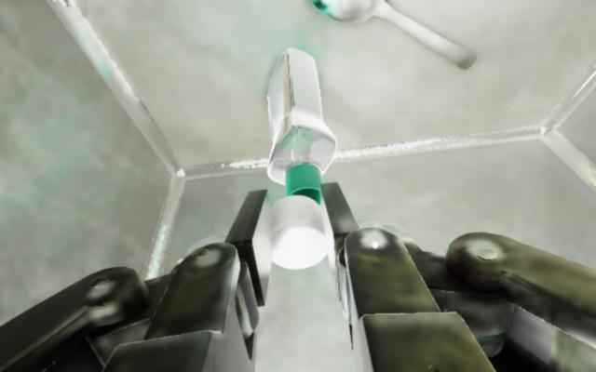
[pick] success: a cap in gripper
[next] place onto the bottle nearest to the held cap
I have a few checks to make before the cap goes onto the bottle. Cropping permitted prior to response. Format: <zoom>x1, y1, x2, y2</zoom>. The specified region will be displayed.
<zoom>210, 100, 410, 300</zoom>
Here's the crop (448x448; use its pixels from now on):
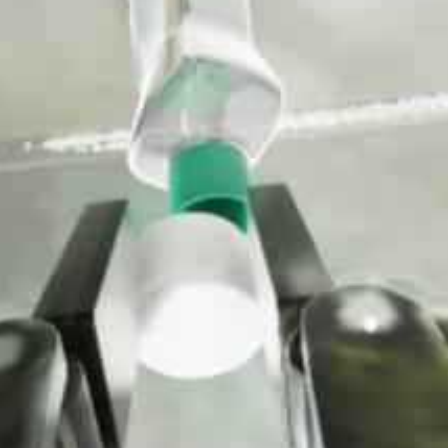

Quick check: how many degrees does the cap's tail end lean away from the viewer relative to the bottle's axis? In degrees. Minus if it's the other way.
-17

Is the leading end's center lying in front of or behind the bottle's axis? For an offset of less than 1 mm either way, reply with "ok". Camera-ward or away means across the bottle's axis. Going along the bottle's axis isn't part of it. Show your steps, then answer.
Leading end at (190, 261), bottle at (214, 221)
Gap along the axis ≈ 17.7 mm
Pushed straight on, it lands at (183, 189)
Its miss has a component of 35.4 px toward the viewer
Scale that way ≈ 2.75 px/mm
Offset = 35.4 / 2.75 = 12.9 mm
Answer: In front

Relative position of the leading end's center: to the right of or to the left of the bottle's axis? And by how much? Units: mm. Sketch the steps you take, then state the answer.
Leading end at (190, 261), bottle at (214, 221)
Gap along the axis ≈ 17.7 mm
Pushed straight on, it lands at (183, 189)
Its miss has a component of 27.7 px to the left
Scale that way ≈ 4.58 px/mm
Offset = 27.7 / 4.58 = 6.0 mm
Answer: Left, 6.0 mm

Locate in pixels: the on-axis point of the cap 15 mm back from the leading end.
(197, 320)

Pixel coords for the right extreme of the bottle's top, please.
(259, 216)

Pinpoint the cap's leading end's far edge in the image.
(196, 304)

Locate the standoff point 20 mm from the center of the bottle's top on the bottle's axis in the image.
(225, 300)

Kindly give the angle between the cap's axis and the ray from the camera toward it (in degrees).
41°

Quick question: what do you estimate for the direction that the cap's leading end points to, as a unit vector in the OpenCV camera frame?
[-0.09, -0.56, 0.82]

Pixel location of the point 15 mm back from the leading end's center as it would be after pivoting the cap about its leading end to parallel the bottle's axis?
(197, 335)

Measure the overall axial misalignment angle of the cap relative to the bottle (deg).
17°
